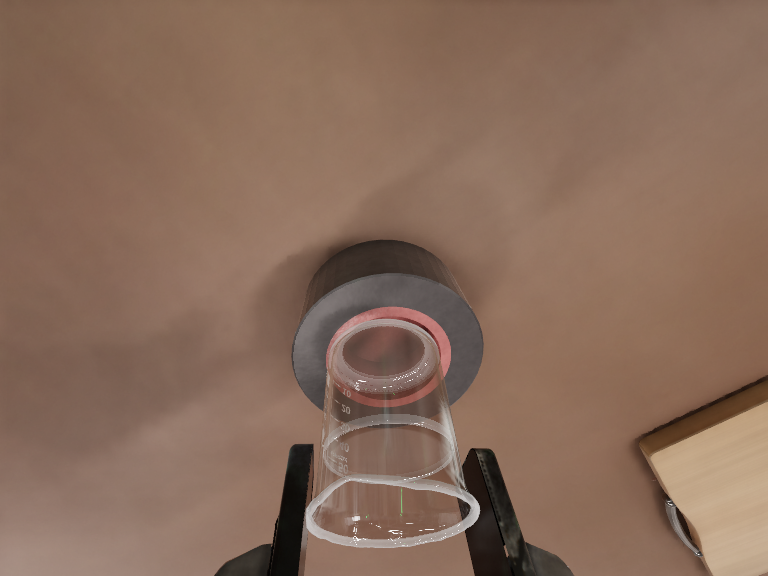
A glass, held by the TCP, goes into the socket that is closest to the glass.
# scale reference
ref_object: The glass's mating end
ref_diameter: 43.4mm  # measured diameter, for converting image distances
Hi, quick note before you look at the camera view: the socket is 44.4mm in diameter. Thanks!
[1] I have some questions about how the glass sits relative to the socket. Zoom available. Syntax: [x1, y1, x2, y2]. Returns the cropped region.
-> [130, 150, 530, 550]
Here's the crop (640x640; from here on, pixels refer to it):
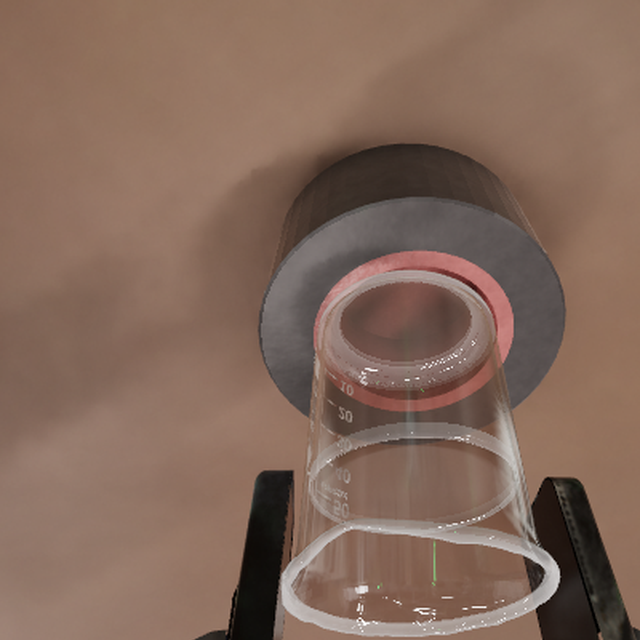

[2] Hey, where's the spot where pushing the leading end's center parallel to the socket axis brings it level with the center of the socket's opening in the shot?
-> [404, 311]

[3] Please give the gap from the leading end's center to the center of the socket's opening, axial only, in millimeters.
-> 4 mm

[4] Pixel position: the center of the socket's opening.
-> [414, 337]

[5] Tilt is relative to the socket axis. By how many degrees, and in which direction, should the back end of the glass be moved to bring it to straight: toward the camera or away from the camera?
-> 13.1°, toward the camera

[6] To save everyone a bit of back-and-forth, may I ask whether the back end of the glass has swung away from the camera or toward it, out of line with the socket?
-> Away

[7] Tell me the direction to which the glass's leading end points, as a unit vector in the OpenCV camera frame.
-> [-0.04, -0.65, 0.76]

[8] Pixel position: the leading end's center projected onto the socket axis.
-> [416, 348]

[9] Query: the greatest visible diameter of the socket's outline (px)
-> 167 px

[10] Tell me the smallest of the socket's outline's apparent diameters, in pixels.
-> 132 px

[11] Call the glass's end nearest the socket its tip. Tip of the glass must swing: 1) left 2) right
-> 1

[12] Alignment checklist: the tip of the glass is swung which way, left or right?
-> right

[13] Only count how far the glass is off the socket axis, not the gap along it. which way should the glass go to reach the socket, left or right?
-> right

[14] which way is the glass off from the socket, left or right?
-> left

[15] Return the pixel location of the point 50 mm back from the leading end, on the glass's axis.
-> [416, 531]

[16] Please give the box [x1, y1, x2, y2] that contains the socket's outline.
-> [330, 266, 497, 400]

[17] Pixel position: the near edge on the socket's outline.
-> [406, 266]

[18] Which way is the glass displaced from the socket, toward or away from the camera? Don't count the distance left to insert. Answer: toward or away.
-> toward

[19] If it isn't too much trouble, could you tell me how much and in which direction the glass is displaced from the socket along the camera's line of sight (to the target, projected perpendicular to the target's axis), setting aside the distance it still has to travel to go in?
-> 9 mm toward the camera

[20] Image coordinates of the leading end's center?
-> [406, 321]
